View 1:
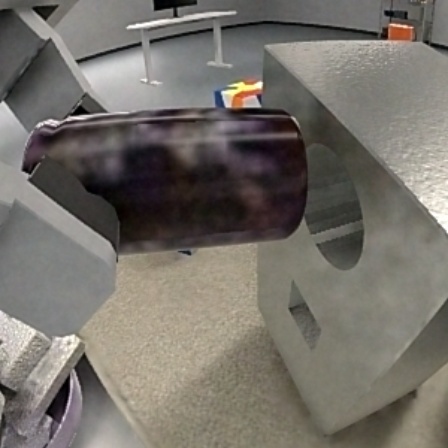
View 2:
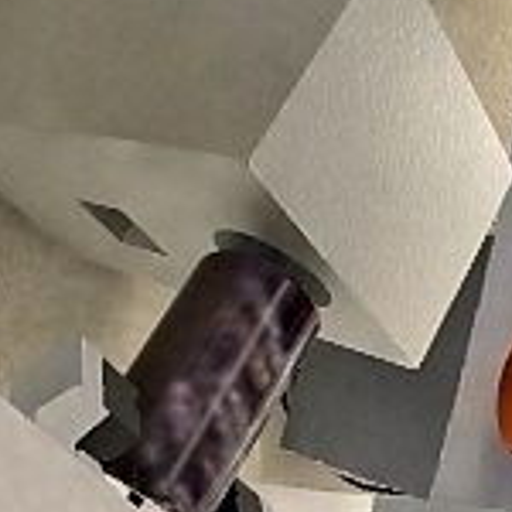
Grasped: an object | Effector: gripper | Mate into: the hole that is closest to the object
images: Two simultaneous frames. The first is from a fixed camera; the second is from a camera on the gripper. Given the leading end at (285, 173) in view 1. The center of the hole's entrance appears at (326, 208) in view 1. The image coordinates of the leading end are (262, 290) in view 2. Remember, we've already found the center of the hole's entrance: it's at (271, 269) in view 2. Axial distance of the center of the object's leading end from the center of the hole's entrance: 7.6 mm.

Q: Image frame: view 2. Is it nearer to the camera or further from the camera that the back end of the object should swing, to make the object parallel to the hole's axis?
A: further

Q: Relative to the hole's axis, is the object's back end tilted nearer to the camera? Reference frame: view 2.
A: yes

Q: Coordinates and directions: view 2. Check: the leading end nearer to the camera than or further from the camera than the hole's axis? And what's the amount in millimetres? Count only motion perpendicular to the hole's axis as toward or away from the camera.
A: nearer, 9.4 mm

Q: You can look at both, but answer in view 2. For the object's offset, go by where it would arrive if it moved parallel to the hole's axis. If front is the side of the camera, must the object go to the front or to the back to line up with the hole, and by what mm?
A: To the back, 9.4 mm.

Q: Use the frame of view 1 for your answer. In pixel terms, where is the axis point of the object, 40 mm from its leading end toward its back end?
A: (90, 187)

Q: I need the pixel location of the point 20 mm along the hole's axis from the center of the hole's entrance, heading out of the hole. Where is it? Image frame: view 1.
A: (240, 232)

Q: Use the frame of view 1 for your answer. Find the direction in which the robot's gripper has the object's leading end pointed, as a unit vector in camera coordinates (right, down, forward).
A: [0.92, -0.09, 0.39]

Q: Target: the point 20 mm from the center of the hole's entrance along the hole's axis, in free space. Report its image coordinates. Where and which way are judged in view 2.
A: (223, 349)

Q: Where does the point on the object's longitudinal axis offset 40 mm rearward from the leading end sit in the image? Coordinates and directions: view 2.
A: (158, 458)

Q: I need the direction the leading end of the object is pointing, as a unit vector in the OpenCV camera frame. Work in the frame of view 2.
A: [0.50, -0.76, 0.42]

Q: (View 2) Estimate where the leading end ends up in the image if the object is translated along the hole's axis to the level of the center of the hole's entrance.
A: (280, 259)

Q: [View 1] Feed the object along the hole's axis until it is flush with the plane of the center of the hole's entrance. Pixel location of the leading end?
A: (317, 166)

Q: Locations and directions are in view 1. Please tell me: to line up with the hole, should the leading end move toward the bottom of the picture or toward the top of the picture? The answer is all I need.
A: down
